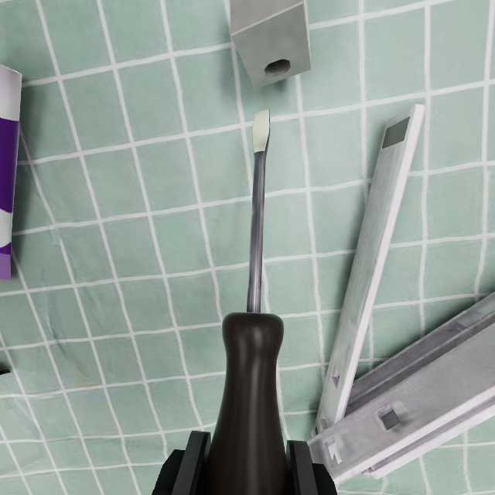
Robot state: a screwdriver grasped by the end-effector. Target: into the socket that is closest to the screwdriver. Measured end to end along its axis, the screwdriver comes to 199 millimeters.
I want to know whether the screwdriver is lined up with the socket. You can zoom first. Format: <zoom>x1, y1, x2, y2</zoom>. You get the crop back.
<zoom>190, 0, 350, 160</zoom>
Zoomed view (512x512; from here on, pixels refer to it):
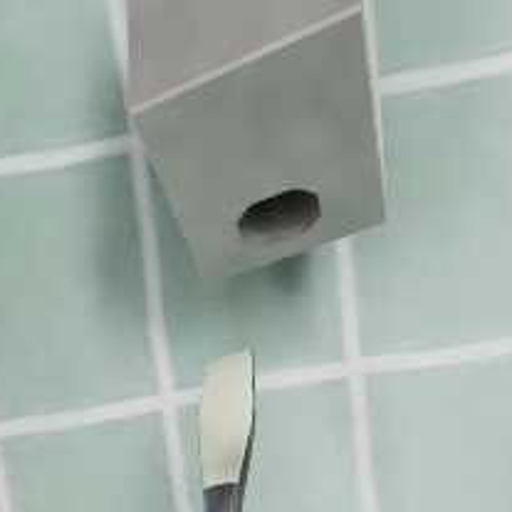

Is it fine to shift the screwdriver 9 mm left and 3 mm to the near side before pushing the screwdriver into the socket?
Not yet. That move goes the wrong way. Tilt the screwdriver's back end 2.9° right and 7.3° to the far side, pivoting on its leading end. Shift the screwdriver 9 mm right and 3 mm to the near side. Then push it straight in.

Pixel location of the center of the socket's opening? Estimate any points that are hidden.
(278, 219)

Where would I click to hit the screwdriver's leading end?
(229, 357)

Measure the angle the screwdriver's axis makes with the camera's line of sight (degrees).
43.3

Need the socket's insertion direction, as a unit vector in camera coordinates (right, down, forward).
[-0.02, -0.99, 0.15]

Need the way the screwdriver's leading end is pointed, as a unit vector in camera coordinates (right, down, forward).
[0.05, -0.96, 0.26]

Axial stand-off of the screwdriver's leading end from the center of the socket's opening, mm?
21 mm

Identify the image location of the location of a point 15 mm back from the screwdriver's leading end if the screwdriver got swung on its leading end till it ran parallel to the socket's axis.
(231, 442)

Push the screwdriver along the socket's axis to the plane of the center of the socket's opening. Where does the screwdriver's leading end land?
(226, 245)
